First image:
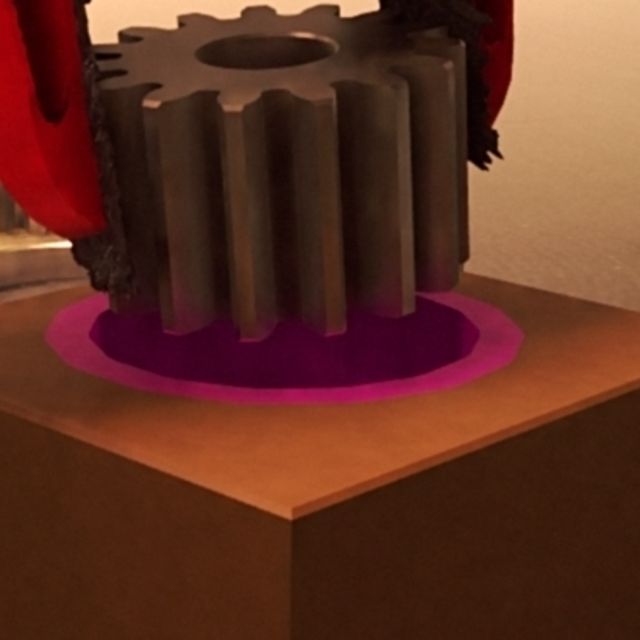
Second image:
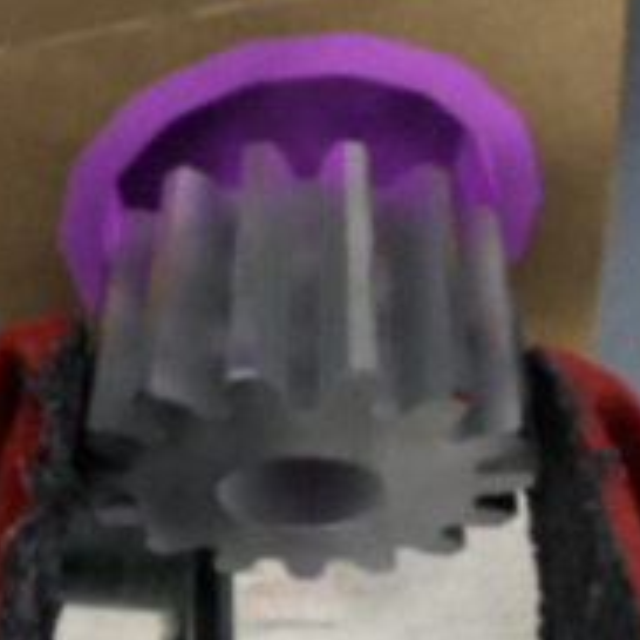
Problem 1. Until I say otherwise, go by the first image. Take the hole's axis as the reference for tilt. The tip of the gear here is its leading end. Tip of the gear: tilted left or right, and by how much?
Right by 4°
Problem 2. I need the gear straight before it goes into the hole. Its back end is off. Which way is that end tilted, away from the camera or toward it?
Toward the camera.
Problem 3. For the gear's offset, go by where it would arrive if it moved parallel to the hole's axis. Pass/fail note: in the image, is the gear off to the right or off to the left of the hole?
Off to the left
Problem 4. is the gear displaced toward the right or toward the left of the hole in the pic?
toward the left
